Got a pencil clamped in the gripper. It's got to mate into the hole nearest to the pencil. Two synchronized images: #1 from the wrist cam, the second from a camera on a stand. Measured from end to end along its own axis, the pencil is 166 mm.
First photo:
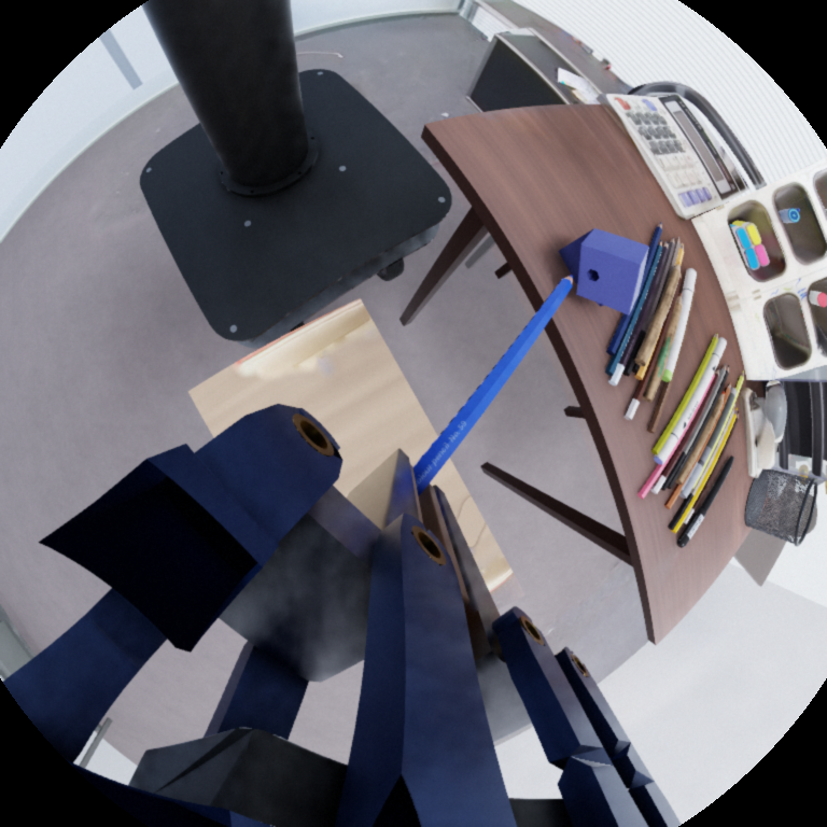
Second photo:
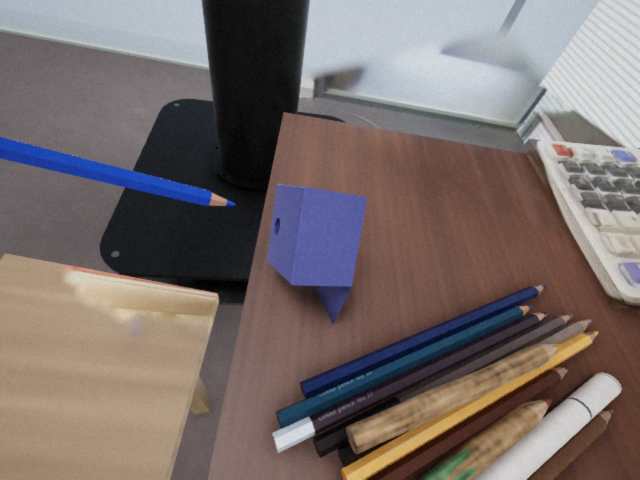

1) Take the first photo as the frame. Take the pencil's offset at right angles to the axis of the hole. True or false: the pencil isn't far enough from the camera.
True
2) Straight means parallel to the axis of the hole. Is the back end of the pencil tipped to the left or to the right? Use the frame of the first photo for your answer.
right
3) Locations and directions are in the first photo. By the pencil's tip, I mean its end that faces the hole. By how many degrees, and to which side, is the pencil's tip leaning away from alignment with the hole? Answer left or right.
2 degrees, left
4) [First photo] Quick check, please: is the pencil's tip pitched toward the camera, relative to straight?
No
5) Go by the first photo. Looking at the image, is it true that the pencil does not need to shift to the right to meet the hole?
No
